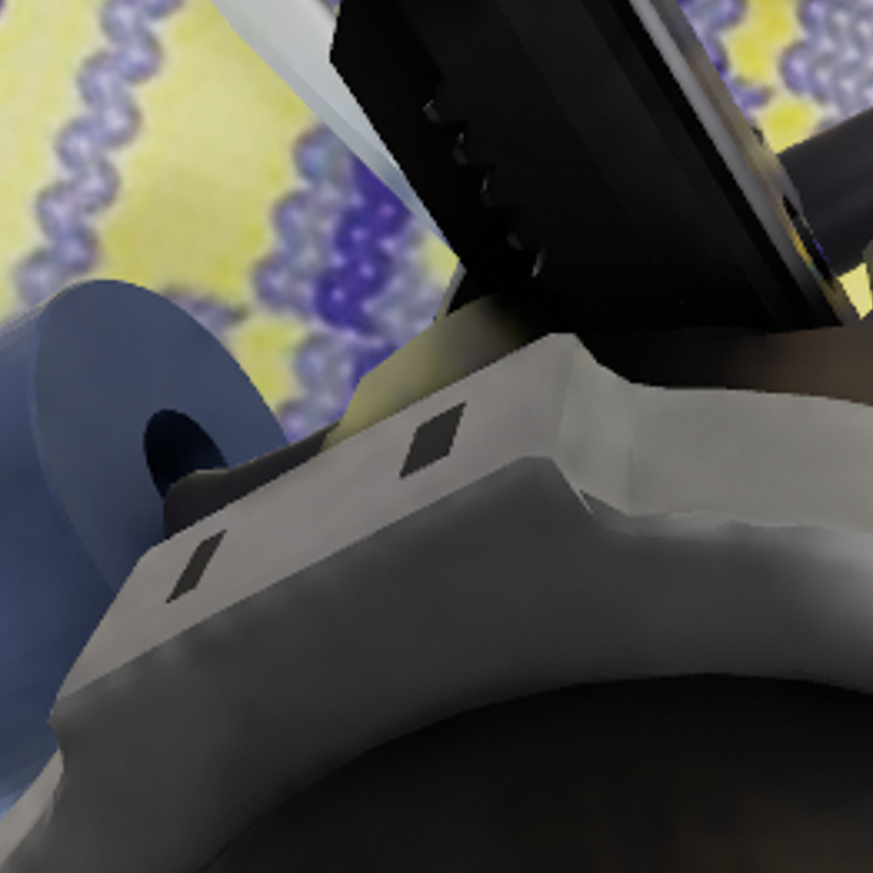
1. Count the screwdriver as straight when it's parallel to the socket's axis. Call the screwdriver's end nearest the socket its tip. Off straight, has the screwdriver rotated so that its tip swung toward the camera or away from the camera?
Toward the camera

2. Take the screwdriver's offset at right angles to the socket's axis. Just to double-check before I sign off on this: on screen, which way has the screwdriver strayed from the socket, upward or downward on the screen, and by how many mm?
Downward, 7.9 mm

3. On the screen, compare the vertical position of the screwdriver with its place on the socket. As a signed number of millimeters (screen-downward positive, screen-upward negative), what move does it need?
-7.9 mm

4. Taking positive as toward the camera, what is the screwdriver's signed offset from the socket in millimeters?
+10.2 mm
